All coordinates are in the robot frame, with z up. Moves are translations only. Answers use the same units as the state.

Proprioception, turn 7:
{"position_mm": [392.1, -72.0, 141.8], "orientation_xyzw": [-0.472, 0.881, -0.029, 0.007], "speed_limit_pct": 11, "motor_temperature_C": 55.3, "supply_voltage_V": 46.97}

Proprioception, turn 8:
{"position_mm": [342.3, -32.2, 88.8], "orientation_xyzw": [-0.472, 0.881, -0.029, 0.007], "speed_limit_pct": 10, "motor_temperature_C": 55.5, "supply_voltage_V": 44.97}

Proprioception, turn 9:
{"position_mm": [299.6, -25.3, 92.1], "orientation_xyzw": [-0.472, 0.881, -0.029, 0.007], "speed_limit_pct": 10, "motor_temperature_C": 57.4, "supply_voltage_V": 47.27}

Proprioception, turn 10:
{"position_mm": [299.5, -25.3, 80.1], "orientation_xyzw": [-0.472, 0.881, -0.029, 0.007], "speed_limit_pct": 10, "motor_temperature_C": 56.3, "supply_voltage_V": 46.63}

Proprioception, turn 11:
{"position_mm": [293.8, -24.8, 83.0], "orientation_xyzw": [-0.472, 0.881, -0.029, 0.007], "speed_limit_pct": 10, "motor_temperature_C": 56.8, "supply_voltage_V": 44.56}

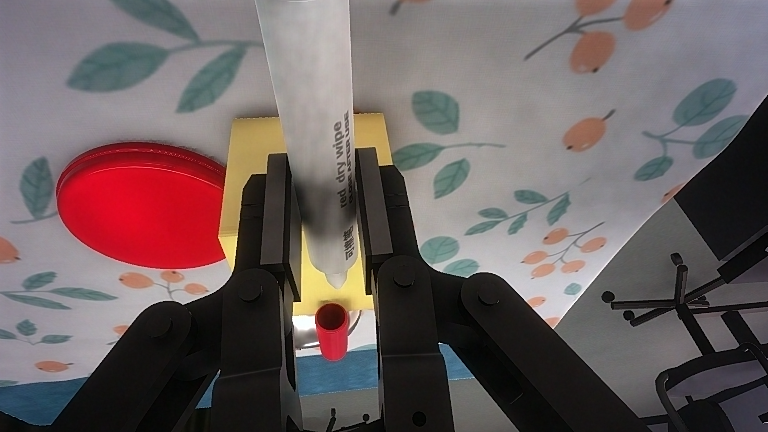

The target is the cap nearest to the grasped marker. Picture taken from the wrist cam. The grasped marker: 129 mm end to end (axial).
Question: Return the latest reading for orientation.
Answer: [-0.472, 0.881, -0.029, 0.007]
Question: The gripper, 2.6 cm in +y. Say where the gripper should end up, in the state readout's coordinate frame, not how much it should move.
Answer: [293.8, 1.2, 83.0]
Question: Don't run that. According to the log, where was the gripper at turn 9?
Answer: [299.6, -25.3, 92.1]
